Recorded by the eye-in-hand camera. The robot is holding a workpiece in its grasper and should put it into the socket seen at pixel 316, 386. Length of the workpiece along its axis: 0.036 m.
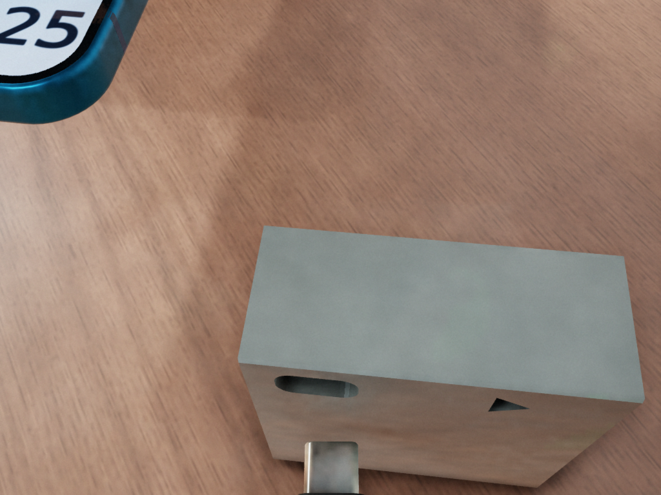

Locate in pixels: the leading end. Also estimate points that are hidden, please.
(331, 443)

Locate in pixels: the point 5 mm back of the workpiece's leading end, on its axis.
(331, 476)

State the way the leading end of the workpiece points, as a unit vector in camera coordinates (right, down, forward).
[0.01, -0.85, 0.53]

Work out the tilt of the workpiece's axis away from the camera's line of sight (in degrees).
75°

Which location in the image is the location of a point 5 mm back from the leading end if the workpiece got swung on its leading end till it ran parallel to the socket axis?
(328, 475)

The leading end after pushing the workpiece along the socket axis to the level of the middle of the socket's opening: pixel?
(334, 418)

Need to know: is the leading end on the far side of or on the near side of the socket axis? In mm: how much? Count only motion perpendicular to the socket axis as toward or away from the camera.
Far side, 14 mm

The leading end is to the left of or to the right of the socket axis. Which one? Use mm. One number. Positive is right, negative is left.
3

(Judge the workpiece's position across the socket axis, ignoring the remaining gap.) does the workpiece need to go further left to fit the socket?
yes

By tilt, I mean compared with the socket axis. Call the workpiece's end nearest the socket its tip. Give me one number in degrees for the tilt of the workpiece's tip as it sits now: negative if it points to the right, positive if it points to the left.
+6°

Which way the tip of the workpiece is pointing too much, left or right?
It points too much to the left.

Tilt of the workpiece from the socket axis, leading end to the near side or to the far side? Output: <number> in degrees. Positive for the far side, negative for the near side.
1
